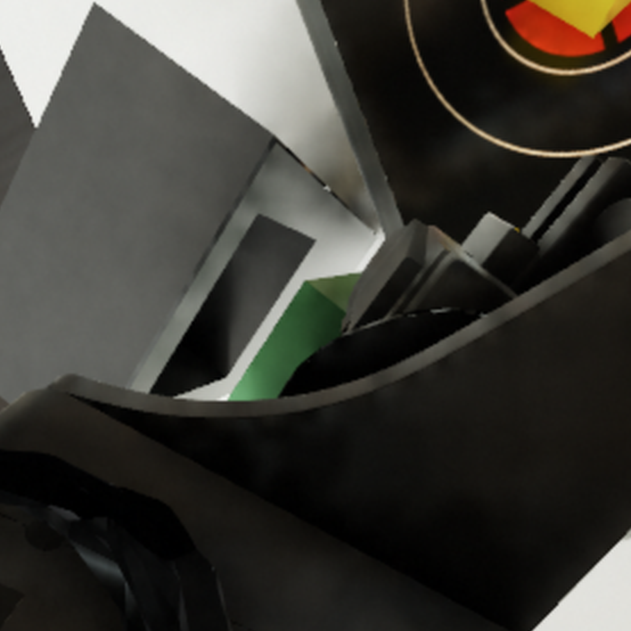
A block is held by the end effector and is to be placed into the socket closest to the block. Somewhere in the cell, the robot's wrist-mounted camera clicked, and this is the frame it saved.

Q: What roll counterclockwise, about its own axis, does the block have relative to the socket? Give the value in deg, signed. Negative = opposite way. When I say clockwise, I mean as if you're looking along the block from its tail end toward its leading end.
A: 7.1

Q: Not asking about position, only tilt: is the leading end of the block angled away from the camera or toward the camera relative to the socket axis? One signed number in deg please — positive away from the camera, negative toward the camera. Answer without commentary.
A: 1.3

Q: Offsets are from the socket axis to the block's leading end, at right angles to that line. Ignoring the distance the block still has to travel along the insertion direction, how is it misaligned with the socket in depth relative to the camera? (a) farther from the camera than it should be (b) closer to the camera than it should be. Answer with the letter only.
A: b

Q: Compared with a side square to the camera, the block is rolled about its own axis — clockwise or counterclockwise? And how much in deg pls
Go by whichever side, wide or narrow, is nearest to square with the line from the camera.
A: counterclockwise, 22.3 degrees
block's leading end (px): (285, 353)
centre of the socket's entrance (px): (238, 314)
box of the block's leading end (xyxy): [191, 270, 363, 453]
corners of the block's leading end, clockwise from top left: (304, 279), (363, 270), (274, 398), (191, 453)
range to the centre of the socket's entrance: 11.0 cm
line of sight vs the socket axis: 73.6 degrees
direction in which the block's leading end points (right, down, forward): [-0.78, -0.63, 0.06]
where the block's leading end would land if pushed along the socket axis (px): (232, 313)
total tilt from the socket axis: 2.1 degrees
